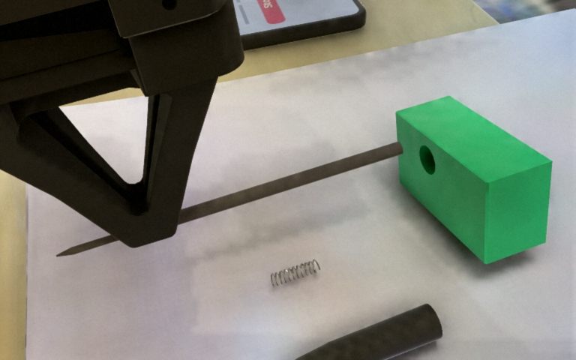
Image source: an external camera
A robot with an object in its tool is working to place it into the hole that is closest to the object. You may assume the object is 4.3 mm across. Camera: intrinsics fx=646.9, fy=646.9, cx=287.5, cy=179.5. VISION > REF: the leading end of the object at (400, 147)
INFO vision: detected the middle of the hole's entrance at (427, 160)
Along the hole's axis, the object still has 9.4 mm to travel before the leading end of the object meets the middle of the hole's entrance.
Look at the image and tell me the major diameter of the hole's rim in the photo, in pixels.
31
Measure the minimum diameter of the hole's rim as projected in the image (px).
13
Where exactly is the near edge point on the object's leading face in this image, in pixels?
(402, 147)
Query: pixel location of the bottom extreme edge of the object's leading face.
(402, 154)
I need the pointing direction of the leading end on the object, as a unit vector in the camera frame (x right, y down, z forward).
[0.95, -0.30, 0.12]
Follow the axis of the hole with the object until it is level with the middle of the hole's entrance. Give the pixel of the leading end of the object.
(426, 139)
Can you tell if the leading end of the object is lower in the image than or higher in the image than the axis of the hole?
higher
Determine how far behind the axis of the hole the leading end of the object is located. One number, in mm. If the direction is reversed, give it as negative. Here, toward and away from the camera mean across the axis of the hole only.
-4
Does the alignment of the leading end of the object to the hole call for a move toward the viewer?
no
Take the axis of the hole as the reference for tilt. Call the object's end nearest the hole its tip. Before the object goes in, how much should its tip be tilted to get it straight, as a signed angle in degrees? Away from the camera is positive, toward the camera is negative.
+6°
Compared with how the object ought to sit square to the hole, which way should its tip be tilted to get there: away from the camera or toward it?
Away from the camera
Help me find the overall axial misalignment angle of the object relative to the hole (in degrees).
6
